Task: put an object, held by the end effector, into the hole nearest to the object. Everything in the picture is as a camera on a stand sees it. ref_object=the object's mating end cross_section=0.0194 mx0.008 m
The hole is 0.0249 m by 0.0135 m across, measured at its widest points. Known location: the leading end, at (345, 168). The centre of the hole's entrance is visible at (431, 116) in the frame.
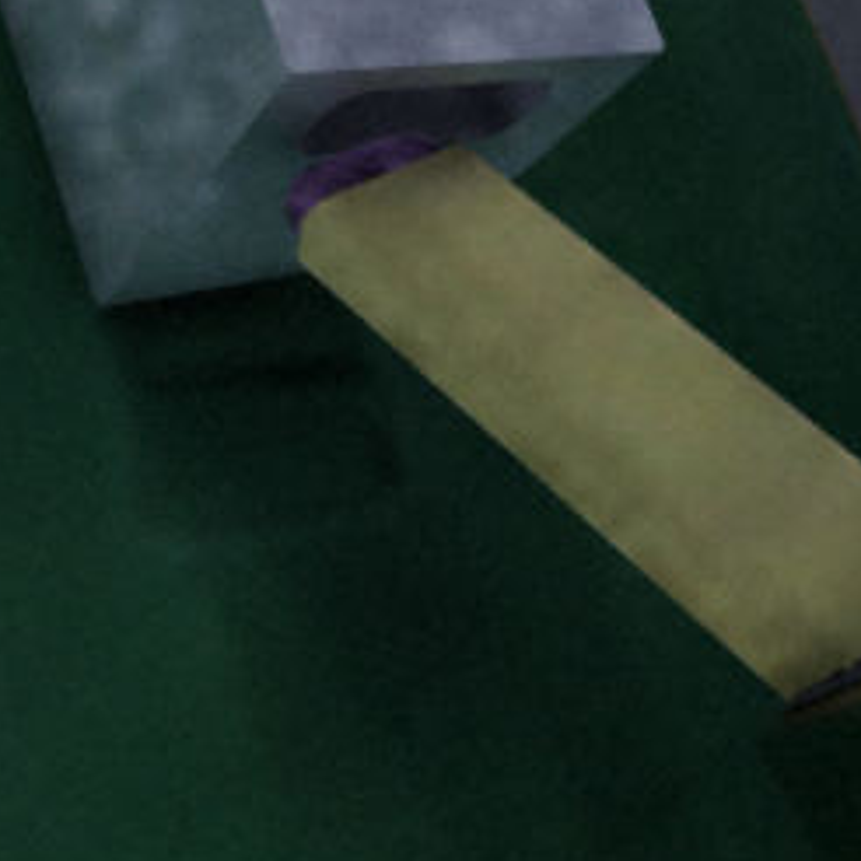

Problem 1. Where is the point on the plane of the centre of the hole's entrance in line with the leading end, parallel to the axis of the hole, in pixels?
(334, 139)

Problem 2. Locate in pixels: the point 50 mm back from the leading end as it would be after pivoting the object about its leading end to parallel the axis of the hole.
(531, 680)

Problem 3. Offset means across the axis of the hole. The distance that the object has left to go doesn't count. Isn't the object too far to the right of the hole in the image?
No

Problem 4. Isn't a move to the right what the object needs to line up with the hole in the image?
Yes

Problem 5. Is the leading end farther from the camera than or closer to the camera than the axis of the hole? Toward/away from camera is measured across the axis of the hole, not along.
Closer

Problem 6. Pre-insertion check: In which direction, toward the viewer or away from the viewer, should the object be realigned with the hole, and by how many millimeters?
Away from the viewer, 2.2 mm

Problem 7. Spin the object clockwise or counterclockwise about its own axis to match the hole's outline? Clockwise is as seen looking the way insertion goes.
Clockwise

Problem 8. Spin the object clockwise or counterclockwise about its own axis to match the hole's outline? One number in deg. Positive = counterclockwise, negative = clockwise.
-5

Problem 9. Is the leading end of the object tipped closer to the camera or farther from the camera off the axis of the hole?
Farther

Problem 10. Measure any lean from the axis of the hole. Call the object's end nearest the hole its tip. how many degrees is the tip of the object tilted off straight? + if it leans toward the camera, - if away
-19°
